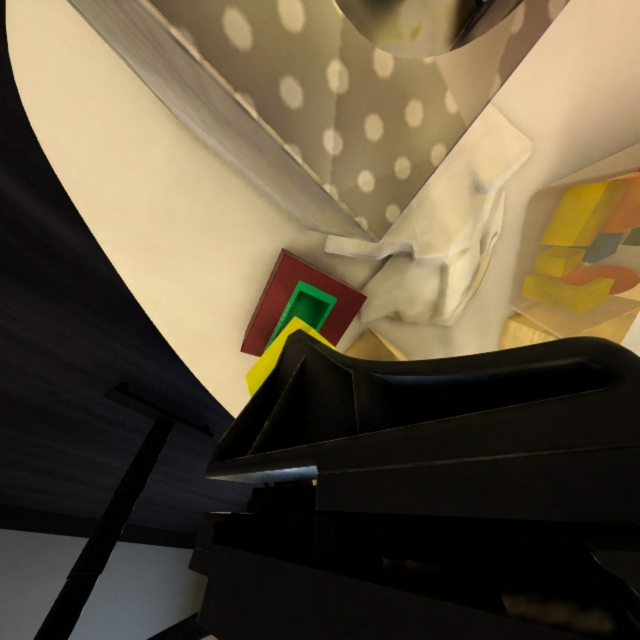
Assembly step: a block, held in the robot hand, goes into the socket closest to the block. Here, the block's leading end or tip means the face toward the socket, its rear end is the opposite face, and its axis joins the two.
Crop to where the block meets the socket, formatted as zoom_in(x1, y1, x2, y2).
zoom_in(220, 230, 390, 400)
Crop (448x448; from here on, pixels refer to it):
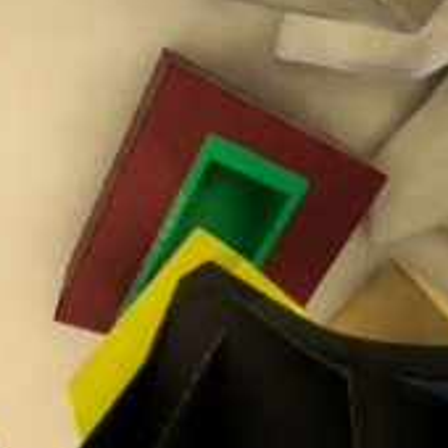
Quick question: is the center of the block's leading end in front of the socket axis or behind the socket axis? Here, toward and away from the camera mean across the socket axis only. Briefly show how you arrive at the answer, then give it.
Leading end at (168, 327), socket at (210, 252)
Gap along the axis ≈ 25.0 mm
Pushed straight in, it lands at (164, 283)
Its miss has a component of 23.3 px away from the viewer
Scale that way ≈ 2.48 px/mm
Offset = 23.3 / 2.48 = 9.4 mm
Answer: behind
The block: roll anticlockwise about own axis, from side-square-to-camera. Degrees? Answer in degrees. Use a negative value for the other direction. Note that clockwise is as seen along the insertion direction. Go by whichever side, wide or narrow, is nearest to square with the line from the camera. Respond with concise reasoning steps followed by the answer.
Across its leading end, its midline runs from (104, 405) to (229, 252)
Square to the camera, that would run from (84, 390) to (244, 270)
So it's rolled about 17° anticlockwise
Answer: 17
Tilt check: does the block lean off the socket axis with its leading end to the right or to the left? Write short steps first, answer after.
Leading end at (168, 327)
10 mm back along its center line: (179, 342)
If it were straight, that would be at (170, 348)
The difference has a component of 10.3 px to the right
At about 3.56 px/mm, that's 10.3 / 3.56 = 2.9 mm
Its rear end leans asin(2.9 / 10) = 17° that way, so its leading end points to the left
Answer: left
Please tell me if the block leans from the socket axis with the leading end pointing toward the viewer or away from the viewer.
away
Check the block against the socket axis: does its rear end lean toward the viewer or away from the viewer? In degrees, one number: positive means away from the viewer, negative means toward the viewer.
-7
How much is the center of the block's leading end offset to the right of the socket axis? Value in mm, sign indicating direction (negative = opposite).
-17.1
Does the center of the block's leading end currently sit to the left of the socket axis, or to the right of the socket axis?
left
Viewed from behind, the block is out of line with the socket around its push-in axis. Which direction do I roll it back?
Counterclockwise
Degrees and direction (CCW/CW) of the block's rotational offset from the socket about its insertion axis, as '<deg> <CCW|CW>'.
19 CW
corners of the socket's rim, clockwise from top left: (209, 157), (290, 195), (211, 331), (133, 307)
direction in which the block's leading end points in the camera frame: [-0.48, -0.28, 0.83]
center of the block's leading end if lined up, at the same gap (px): (220, 292)
